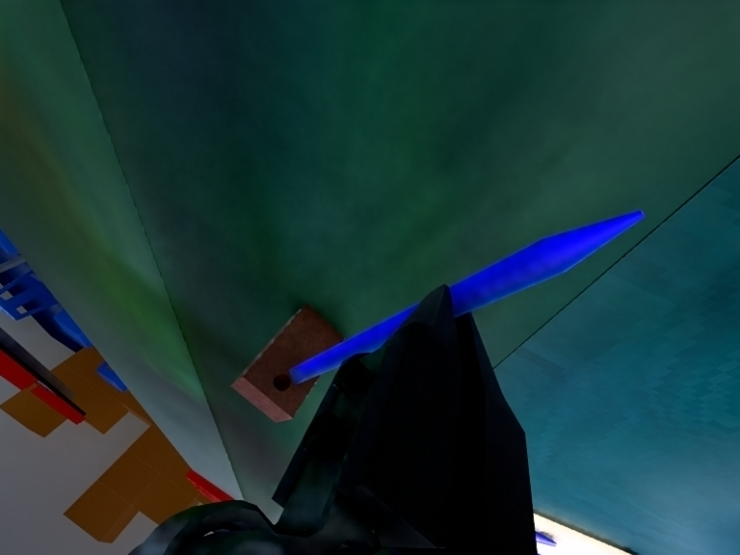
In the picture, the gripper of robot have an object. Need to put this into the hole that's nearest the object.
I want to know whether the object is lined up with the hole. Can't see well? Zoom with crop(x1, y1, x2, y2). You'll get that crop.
crop(250, 340, 350, 440)
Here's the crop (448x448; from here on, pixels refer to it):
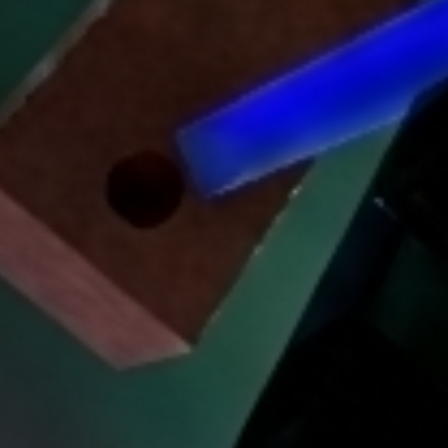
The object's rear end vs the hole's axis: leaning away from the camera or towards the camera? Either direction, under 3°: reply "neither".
neither
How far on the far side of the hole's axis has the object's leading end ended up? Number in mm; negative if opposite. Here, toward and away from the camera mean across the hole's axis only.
2.4
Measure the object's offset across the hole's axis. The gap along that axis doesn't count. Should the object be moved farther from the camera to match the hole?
No
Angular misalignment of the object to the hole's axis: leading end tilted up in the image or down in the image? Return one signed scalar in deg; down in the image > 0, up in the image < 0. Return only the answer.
-1
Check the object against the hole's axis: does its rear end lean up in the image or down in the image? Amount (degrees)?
down, 1°
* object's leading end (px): [191, 165]
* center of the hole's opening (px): [145, 187]
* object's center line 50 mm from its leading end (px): [415, 60]
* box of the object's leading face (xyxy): [171, 130, 210, 201]
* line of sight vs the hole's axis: 22°
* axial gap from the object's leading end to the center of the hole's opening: 8.7 mm
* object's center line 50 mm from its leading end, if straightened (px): [406, 58]
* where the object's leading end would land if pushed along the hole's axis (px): [163, 179]
